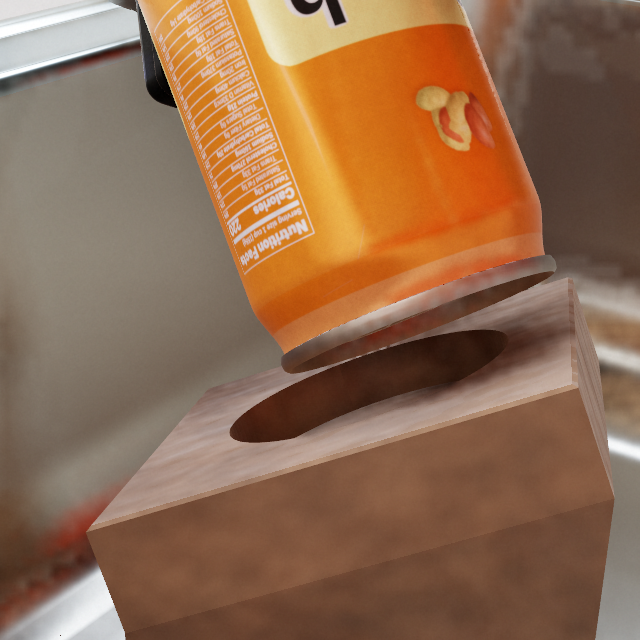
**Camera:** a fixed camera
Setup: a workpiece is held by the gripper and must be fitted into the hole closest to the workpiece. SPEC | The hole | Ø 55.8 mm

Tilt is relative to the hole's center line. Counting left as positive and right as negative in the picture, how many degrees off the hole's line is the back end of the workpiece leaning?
2°
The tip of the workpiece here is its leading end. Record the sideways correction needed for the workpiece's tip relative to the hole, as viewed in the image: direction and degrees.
Left, 2°
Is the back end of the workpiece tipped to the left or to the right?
left
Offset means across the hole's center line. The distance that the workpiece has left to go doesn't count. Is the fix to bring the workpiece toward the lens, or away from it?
Away from the lens, 9.8 mm.
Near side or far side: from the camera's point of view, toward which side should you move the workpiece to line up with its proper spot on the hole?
Far side
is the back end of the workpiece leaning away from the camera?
yes
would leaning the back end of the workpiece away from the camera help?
no
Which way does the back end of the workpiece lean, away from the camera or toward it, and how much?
Away from the camera, 14 degrees.
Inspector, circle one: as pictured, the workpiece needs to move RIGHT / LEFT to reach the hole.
Left
